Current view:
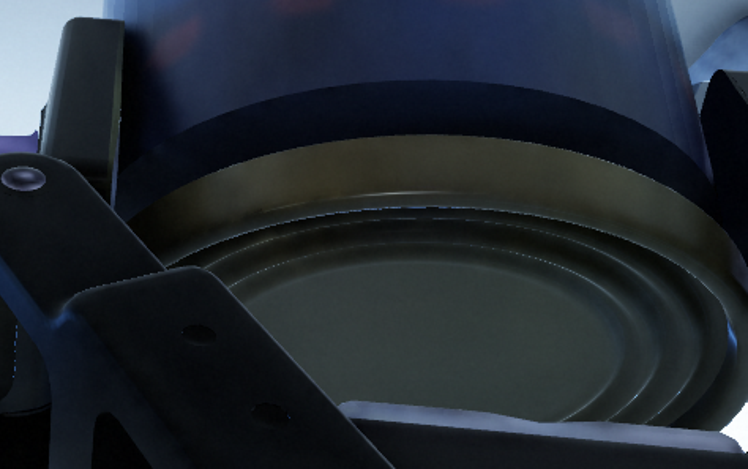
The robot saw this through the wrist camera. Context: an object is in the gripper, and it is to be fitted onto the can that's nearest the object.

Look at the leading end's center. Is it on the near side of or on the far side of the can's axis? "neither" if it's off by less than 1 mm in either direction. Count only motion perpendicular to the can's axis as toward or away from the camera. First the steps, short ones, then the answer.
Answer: Leading end at [401, 335], can at [393, 266]
Gap along the axis ≈ 8.6 mm
Pushed straight on, it lands at [396, 267]
Its miss has a component of 1.3 px to the far side
Scale that way ≈ 4.08 px/mm
Offset = 1.3 / 4.08 = 0.3 mm
=> neither

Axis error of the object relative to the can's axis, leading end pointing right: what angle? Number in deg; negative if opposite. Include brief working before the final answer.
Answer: Leading end at [401, 335]
10 mm back along its center line: [407, 416]
If it were straight, that would be at [407, 419]
The difference has a component of 0.2 px left
At about 9.33 px/mm, that's 0.2 / 9.33 = 0.0 mm
Its tail end leans asin(0.0 / 10) = 0° that way
=> 0

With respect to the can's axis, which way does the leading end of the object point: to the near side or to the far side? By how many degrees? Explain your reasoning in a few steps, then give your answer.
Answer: If it were straight, the object would be seen about 65° from end-on
It's seen about 60° from end-on
Its tail end leans 65 - 60 = 5° to the near side, so its leading end points to the far side
=> 5° to the far side
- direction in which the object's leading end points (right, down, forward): [0.06, -0.77, 0.64]
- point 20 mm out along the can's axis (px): [404, 430]
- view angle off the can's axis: 62°
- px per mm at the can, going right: 8.7
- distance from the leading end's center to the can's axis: 0.5 mm
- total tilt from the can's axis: 4°
